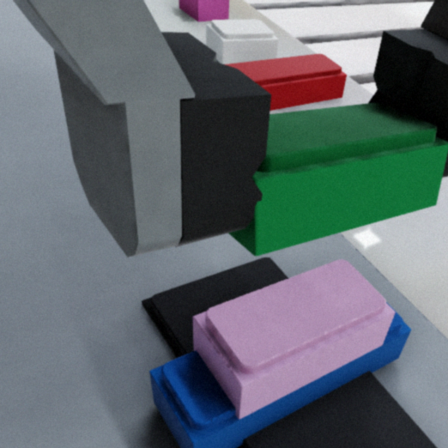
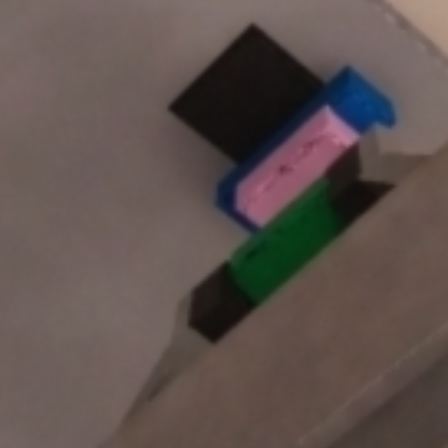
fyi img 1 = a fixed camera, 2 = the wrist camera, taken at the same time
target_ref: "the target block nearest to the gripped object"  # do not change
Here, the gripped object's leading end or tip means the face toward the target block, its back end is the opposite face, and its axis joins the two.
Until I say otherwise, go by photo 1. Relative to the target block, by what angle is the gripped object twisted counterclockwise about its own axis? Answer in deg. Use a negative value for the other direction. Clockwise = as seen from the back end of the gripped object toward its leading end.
-1

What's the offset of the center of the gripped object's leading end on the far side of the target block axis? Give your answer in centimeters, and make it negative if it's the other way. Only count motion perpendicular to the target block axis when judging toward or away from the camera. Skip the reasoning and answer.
+0.2

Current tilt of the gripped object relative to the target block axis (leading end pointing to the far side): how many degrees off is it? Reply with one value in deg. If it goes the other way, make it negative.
-11

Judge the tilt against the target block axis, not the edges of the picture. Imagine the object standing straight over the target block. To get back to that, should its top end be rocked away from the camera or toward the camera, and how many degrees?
Toward the camera, 11 degrees.
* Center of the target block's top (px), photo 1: [301, 306]
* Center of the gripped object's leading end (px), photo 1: [323, 205]
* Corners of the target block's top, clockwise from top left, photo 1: [200, 308], [344, 255], [391, 303], [245, 371]
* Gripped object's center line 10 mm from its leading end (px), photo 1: [328, 136]
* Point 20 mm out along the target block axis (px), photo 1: [320, 211]
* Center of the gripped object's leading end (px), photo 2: [309, 233]
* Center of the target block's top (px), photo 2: [305, 191]
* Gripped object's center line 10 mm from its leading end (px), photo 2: [305, 255]
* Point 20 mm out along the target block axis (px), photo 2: [308, 243]
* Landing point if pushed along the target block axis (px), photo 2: [305, 183]
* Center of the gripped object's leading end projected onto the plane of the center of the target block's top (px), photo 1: [304, 296]
